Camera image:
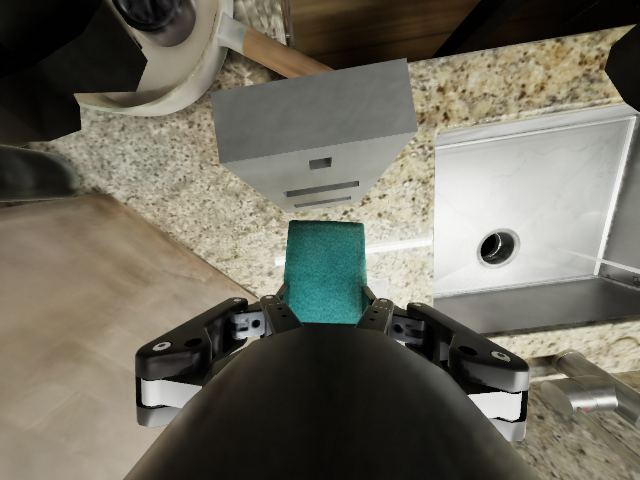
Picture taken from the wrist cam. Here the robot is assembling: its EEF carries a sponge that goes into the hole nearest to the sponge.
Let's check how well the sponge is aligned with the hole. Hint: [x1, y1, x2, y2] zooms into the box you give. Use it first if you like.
[190, 150, 420, 380]
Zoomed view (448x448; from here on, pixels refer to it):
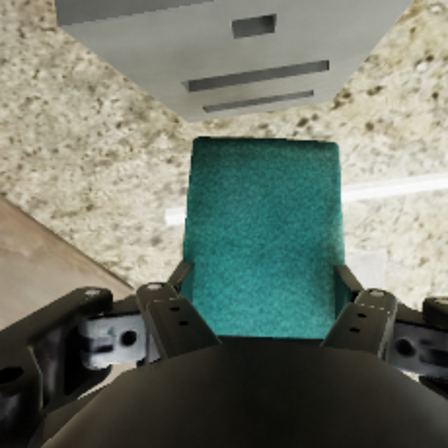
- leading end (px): (267, 143)
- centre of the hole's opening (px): (257, 76)
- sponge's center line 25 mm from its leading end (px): (266, 192)
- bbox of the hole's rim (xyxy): [181, 60, 329, 91]
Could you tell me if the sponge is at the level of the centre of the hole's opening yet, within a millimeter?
no
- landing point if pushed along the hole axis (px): (257, 76)
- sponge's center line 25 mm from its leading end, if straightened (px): (274, 192)
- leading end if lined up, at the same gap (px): (267, 143)
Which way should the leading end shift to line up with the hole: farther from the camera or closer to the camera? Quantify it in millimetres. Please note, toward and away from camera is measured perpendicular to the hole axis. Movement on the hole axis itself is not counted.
Can't tell exactly from this view: probably between 5 mm closer and 10 mm farther. A closer look or another angle would help.
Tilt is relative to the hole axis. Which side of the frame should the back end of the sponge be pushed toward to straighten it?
Right
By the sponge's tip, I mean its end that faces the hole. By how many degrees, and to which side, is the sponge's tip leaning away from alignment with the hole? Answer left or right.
9 degrees, right
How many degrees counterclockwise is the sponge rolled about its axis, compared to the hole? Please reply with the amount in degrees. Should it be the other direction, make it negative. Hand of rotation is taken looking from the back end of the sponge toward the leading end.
-3
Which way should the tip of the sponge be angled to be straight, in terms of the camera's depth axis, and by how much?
Toward the camera, 15°
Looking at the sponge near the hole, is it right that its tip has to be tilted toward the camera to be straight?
Yes
